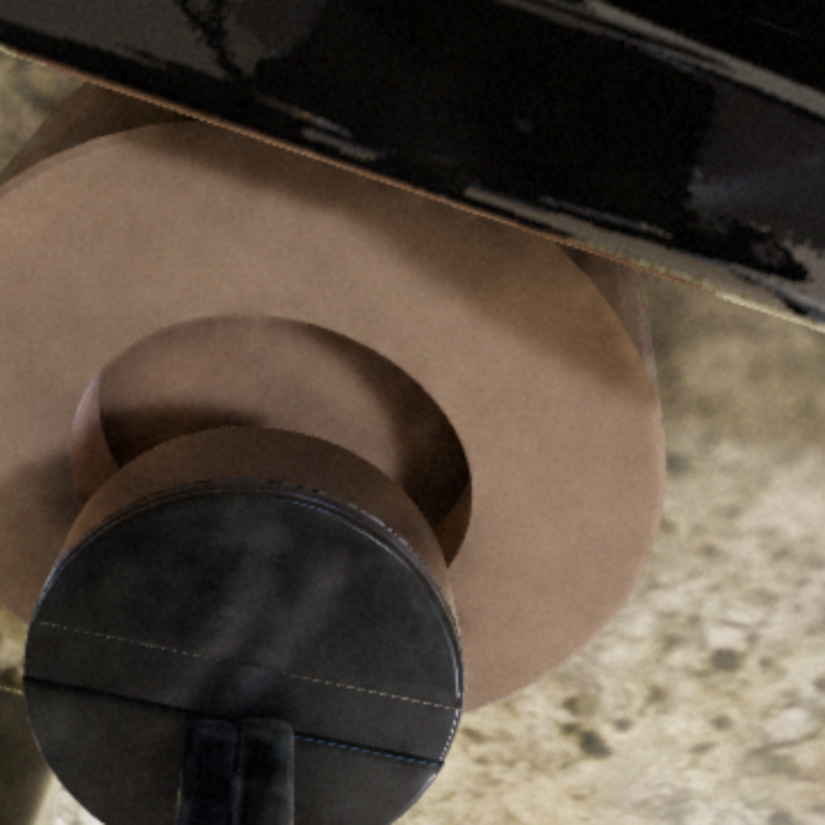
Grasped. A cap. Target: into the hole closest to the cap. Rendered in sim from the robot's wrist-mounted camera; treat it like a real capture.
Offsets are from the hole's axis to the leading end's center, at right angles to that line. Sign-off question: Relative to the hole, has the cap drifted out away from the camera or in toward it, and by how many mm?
Out away from the camera, 14.6 mm
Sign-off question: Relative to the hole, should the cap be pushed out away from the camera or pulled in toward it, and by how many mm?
In toward the camera, 14.6 mm
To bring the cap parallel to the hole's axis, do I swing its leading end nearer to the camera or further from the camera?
nearer
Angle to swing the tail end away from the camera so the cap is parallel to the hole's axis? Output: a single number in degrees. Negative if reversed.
18
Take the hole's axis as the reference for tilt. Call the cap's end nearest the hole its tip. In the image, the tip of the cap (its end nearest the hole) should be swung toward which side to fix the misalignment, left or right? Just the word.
right
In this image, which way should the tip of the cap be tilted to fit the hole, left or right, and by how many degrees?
Right, 4 degrees
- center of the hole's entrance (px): (268, 489)
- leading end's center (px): (253, 608)
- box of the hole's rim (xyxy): [71, 316, 470, 630]
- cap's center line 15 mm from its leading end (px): (246, 667)
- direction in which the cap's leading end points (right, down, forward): [0.01, -0.37, 0.93]
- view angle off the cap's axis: 30°
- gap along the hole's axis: 8.7 mm
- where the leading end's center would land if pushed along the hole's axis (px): (265, 566)
